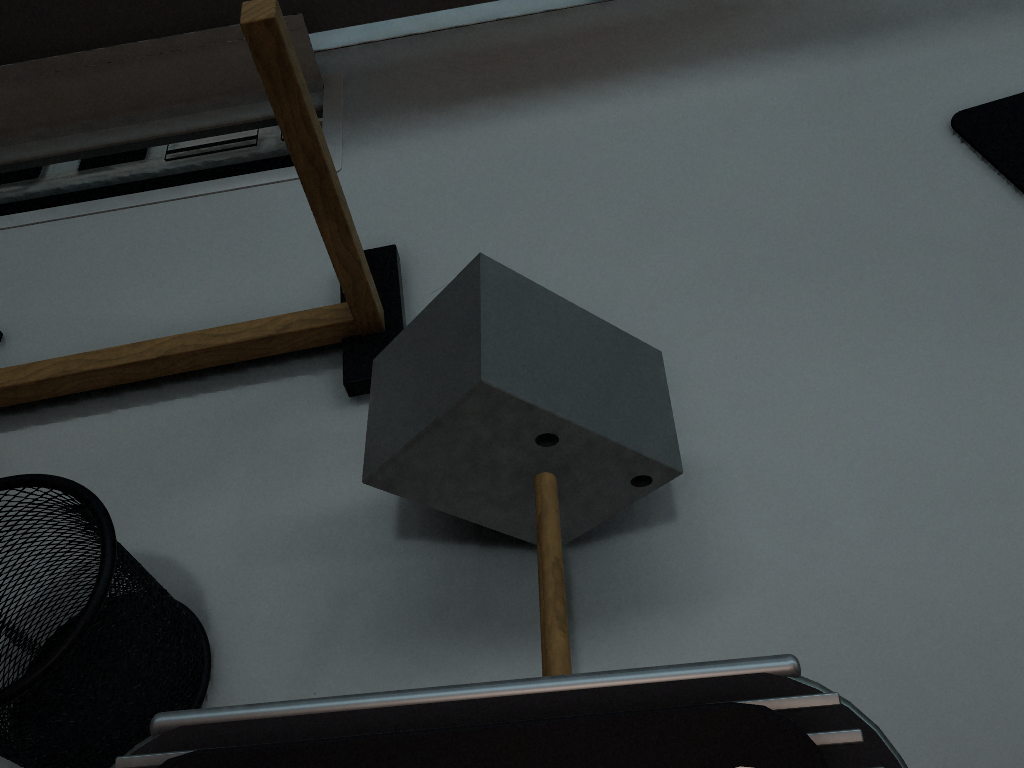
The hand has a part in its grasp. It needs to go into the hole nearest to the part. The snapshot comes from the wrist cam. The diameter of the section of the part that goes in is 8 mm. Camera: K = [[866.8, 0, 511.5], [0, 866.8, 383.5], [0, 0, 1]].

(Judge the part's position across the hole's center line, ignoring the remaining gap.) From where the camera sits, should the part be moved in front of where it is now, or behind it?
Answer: behind

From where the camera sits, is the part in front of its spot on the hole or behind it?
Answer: in front

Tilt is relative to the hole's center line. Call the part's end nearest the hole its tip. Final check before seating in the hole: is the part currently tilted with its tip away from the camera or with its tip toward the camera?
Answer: It is tilted with its tip 18.7° away from the camera.

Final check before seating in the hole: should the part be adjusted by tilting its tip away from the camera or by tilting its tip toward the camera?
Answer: It should be adjusted by tilting its tip 18.7° toward the camera.

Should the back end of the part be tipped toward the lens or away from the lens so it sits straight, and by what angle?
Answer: Away from the lens, 18.7°

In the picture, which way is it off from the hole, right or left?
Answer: left

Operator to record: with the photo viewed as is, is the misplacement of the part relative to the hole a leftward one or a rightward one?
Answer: Leftward
